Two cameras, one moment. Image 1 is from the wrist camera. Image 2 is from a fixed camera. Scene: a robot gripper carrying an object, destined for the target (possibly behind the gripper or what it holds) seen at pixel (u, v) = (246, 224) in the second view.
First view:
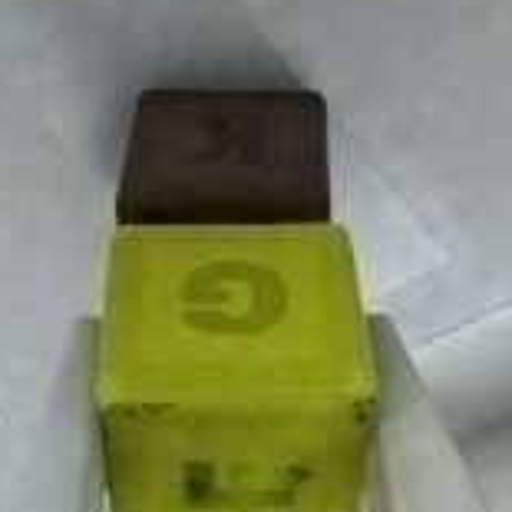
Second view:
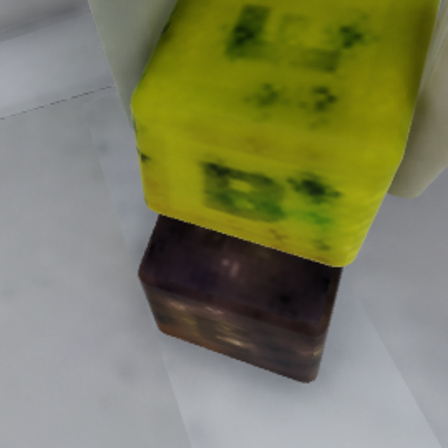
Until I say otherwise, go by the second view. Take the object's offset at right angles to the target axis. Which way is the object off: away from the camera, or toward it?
away
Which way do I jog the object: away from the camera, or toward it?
toward
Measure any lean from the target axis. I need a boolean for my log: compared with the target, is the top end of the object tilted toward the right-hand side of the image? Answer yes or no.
yes
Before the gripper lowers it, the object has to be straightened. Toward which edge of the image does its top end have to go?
Left
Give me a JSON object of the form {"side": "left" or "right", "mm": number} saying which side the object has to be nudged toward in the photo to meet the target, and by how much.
{"side": "left", "mm": 3.7}
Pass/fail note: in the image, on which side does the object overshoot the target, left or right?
Right
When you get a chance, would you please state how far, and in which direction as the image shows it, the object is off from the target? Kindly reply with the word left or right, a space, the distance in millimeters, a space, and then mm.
right 3.7 mm
